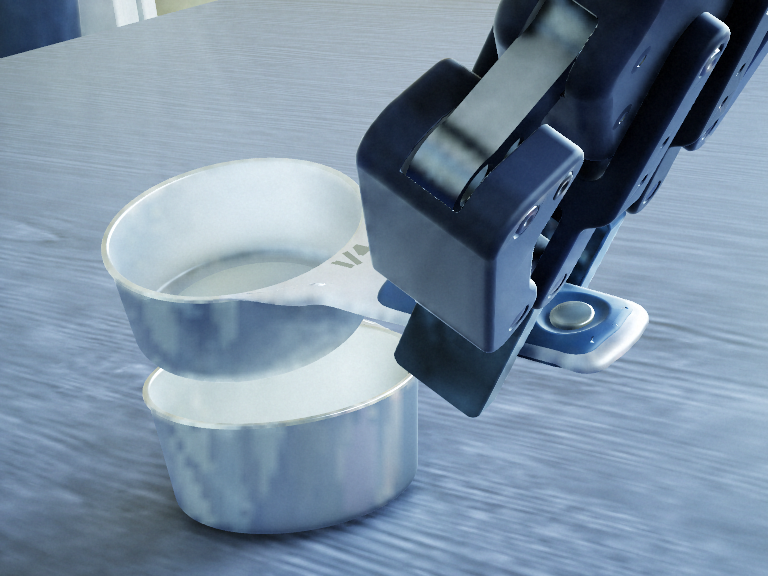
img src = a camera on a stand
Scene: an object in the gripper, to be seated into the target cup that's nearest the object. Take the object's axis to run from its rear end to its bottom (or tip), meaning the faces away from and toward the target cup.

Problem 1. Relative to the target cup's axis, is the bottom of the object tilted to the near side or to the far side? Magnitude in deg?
14 degrees to the far side
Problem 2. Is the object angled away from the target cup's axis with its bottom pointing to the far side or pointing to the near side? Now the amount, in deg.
14 degrees to the far side
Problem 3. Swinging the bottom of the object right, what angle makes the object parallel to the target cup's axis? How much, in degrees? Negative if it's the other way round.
-3
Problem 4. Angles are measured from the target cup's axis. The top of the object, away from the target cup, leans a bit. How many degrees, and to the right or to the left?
3° to the left
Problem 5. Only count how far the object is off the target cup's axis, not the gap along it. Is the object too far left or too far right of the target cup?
left
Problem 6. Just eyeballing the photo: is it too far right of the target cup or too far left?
It's too far left.
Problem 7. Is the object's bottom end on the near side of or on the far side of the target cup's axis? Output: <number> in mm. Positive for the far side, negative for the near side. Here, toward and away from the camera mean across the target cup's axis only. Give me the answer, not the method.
-2.1
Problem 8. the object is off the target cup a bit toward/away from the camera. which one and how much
toward, 2.1 mm
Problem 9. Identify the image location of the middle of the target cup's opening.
(282, 370)
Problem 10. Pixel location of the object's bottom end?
(252, 316)
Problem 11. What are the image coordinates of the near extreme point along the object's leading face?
(263, 382)
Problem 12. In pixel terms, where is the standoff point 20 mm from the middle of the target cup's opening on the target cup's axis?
(271, 289)
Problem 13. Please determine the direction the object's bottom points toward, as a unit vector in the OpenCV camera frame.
[0.13, 0.83, 0.54]
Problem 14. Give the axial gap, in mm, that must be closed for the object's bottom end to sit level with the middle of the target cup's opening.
15.0 mm
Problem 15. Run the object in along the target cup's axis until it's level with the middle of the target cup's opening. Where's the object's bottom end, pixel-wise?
(261, 376)
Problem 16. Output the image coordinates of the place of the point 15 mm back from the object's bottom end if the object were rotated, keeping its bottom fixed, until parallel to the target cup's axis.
(244, 254)
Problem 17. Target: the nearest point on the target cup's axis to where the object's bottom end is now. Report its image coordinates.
(274, 310)
